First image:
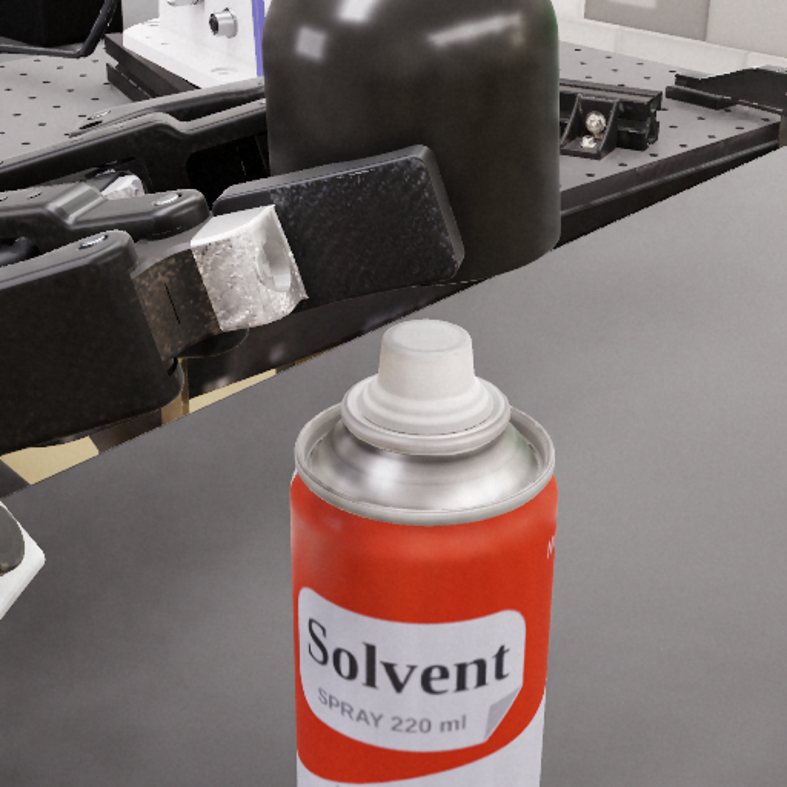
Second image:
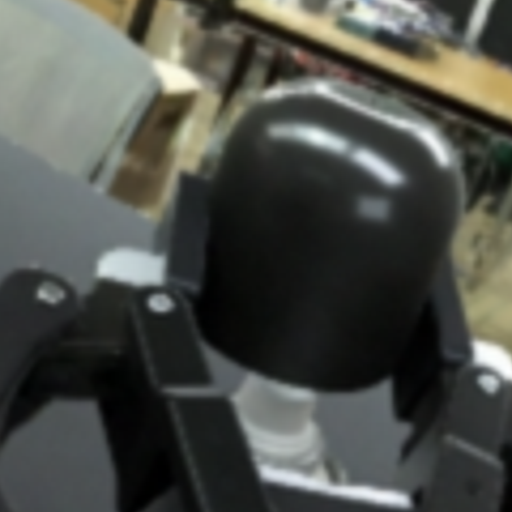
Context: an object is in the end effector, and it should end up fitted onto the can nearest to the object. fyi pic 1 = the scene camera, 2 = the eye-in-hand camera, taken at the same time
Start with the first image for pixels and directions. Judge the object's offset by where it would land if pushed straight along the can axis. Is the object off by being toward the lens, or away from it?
Away from the lens, 7 mm.
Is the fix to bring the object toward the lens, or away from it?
Toward the lens, 7 mm.
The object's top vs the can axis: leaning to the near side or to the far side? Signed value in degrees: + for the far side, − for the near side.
1
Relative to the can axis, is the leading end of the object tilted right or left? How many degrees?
Right, 3°
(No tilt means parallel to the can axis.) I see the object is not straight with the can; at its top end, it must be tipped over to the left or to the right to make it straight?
It must be tipped to the right.
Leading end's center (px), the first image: x=417, y=234
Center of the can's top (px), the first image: x=427, y=335
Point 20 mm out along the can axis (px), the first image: x=429, y=234
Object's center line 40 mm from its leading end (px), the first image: x=409, y=16
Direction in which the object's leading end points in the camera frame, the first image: [0.04, 0.90, 0.44]
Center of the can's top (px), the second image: x=284, y=381
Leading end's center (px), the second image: x=285, y=319
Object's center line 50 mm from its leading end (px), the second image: x=368, y=115
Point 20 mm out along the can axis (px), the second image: x=314, y=310
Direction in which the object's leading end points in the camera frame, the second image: [-0.32, 0.92, 0.22]
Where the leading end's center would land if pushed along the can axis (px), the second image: x=259, y=383
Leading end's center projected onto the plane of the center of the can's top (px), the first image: x=416, y=319
